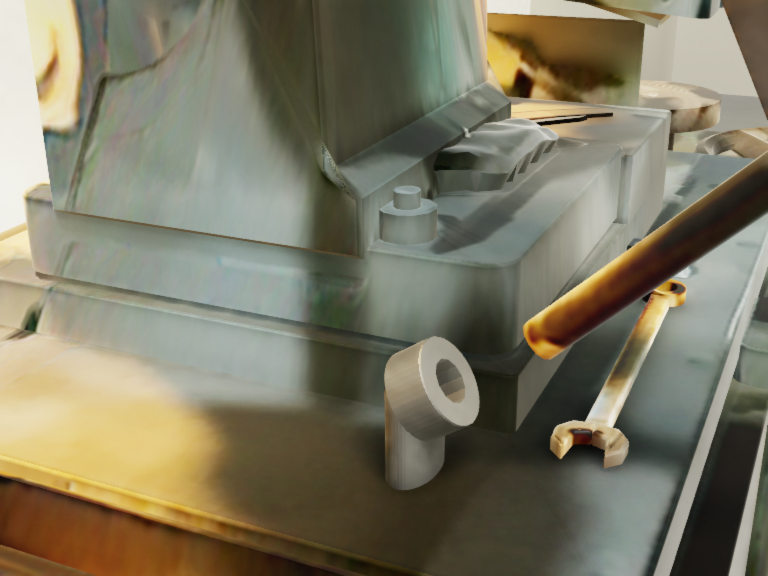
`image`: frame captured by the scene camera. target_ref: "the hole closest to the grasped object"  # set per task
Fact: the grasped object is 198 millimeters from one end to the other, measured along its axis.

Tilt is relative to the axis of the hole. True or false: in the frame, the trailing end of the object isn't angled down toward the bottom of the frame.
True

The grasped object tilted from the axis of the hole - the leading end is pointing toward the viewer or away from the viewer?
away

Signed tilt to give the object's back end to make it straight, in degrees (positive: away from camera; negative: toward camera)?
+2°
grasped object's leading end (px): [538, 340]
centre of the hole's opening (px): [450, 380]
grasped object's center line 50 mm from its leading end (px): [675, 245]
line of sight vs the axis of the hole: 59 degrees
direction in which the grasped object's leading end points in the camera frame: [-0.65, 0.53, 0.54]
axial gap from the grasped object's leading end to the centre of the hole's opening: 33 mm
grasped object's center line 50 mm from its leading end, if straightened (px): [693, 272]
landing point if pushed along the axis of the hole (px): [449, 379]
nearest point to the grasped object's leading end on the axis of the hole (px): [539, 341]
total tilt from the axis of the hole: 10 degrees
